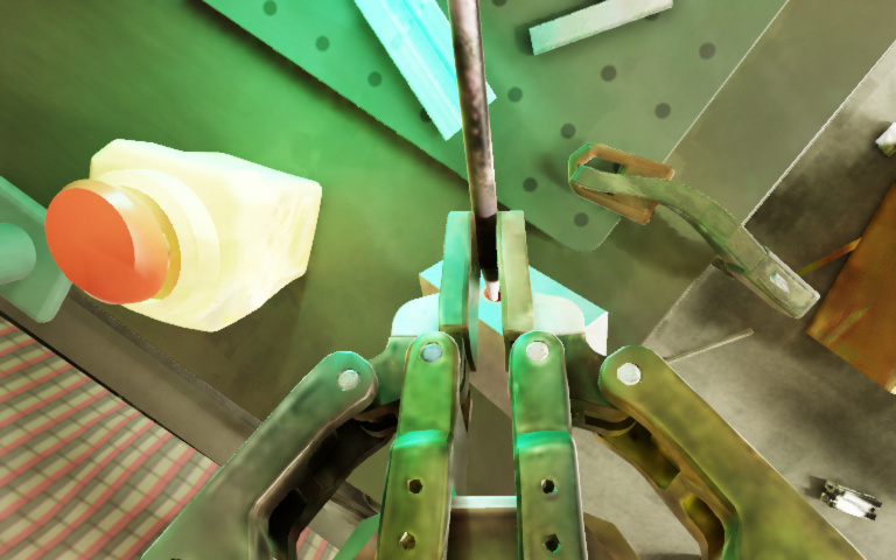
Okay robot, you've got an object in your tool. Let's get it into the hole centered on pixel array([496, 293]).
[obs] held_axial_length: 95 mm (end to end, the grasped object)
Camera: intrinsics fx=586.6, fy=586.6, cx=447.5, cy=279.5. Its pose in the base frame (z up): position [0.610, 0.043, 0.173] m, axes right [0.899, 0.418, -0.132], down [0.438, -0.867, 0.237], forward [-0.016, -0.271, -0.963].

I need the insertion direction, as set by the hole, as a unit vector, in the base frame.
[0.45, -0.78, -0.44]
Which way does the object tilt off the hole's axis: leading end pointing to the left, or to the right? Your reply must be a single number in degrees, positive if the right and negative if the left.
-1
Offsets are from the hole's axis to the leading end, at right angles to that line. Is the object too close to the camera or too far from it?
Too close
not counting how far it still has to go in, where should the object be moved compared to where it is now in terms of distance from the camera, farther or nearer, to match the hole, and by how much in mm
farther, 10 mm
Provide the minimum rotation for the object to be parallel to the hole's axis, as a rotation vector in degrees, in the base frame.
[1, 0, 1]
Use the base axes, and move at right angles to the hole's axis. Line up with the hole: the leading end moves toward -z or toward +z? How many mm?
-z, 9 mm
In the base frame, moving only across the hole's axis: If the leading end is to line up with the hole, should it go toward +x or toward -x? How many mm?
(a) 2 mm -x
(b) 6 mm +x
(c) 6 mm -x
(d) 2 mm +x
a
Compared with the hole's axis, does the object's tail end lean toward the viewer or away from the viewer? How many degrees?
Away, 1°
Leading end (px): (493, 298)
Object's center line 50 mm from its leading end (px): (477, 145)
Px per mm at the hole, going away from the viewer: 2.1
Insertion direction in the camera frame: [0.14, 0.76, 0.63]
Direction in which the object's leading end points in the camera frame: [0.13, 0.77, 0.62]
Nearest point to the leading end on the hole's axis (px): (494, 277)
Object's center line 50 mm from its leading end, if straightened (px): (475, 147)
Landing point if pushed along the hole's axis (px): (495, 315)
